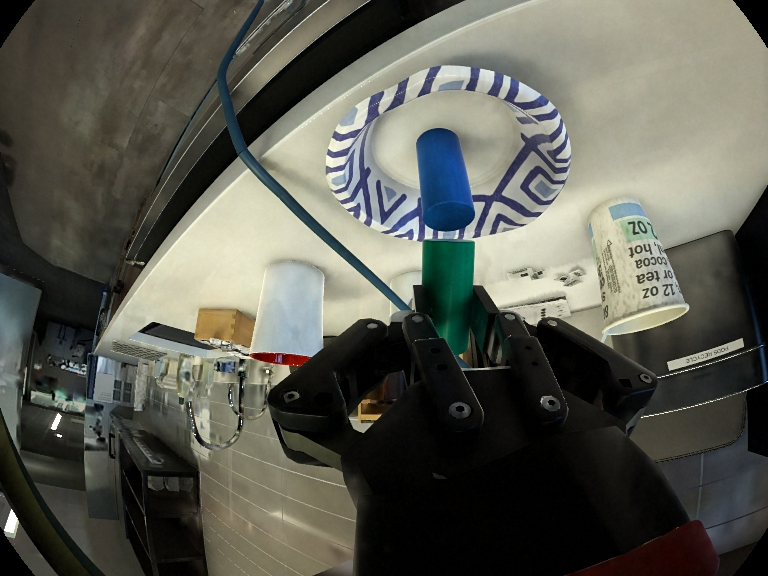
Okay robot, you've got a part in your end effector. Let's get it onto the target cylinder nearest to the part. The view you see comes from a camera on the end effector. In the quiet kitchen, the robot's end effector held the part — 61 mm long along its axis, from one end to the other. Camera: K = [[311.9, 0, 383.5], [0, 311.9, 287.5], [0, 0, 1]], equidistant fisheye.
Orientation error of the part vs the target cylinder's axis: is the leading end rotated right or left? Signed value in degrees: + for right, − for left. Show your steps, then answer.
Leading end at (448, 239)
50 mm back along its center line: (445, 329)
If it were straight, that would be at (456, 332)
The difference has a component of 12.8 px left
At about 1.92 px/mm, that's 12.8 / 1.92 = 6.7 mm
Its back end leans asin(6.7 / 50) = 8° that way, so its leading end points right
Final answer: 8
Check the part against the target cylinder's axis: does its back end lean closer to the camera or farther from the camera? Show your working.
If it were straight, the part would be seen about 60° from end-on
It's seen about 93° from end-on
Its back end leans 93 - 60 = 33° farther from the camera, so its leading end points closer to the camera
Final answer: Farther
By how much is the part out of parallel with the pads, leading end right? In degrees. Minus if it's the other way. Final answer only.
0
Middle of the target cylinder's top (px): (449, 218)
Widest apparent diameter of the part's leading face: 53 px
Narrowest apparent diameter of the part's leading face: 3 px
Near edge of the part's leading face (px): (446, 241)
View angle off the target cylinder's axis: 56 deg
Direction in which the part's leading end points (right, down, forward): [0.00, -0.98, -0.21]
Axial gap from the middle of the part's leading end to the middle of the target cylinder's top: 12.5 mm
